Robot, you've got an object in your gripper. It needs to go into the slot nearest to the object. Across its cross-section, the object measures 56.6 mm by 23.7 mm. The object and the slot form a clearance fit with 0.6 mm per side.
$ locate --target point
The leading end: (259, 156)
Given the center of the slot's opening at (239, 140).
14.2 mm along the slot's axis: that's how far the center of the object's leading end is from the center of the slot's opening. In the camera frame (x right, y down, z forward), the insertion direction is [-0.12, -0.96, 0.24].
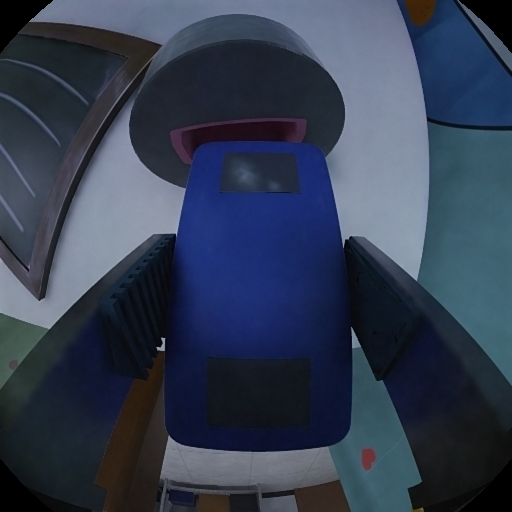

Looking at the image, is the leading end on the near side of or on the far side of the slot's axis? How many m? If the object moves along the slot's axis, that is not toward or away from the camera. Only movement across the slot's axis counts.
Near side, 0.0022 m
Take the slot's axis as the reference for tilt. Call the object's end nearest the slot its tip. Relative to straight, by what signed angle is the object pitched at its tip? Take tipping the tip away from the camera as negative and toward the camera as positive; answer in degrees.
-8°
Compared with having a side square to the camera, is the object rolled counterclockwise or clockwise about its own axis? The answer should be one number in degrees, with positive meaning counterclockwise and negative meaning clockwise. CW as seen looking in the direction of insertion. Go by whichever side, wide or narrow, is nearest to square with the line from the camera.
-1
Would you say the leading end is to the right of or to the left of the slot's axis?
Right
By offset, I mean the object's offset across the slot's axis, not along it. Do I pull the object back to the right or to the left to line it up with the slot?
left
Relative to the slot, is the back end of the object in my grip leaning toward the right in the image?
No
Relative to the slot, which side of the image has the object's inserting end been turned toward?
Right
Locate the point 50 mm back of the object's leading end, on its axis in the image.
(259, 258)
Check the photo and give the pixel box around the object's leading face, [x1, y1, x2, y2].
[204, 138, 313, 173]
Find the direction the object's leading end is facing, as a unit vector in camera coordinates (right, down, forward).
[0.01, -0.93, 0.36]
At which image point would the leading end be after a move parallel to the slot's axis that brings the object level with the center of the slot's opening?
(255, 135)
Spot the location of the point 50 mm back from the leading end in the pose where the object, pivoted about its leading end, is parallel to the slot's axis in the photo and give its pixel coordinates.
(276, 262)
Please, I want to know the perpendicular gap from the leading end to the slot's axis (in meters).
0.0086 m
